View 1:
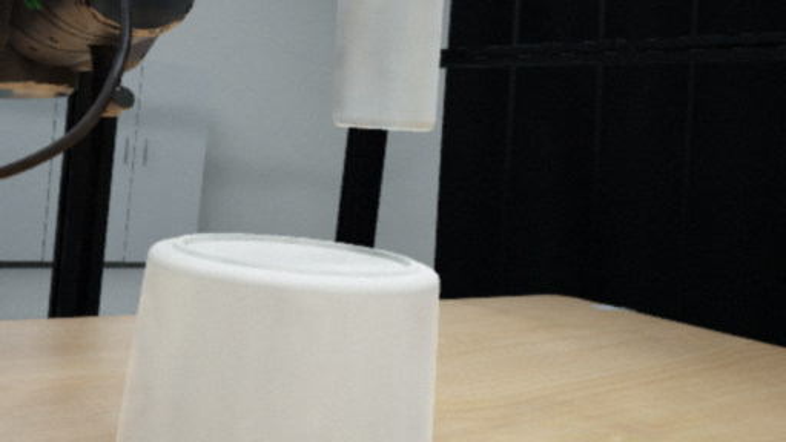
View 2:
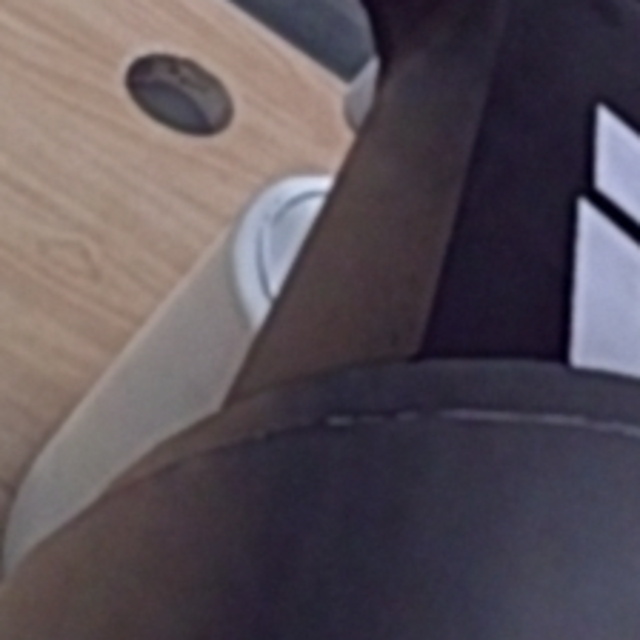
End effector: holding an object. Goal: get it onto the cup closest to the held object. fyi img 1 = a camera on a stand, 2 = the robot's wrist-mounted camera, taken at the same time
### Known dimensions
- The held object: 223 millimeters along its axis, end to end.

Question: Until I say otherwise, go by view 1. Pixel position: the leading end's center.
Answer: (383, 128)
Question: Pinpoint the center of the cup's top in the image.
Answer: (298, 257)
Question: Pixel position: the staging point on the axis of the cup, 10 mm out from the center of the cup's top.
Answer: (303, 213)
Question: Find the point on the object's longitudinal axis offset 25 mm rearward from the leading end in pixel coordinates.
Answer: (389, 20)
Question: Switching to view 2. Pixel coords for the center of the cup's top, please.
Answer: (365, 285)
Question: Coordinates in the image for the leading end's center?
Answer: (382, 131)
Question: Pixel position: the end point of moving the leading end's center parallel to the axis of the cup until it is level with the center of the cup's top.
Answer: (305, 231)
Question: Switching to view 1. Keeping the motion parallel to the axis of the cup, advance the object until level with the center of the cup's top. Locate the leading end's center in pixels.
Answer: (368, 260)
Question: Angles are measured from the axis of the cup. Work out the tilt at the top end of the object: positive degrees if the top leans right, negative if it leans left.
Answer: -3.5°
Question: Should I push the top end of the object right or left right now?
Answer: Right
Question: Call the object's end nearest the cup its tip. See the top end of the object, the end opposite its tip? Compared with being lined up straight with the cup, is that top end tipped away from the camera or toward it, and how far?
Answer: Toward the camera, 4.2 degrees.
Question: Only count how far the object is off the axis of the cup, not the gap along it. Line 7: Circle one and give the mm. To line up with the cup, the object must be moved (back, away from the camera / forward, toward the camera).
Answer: Forward, toward the camera, 8.3 mm
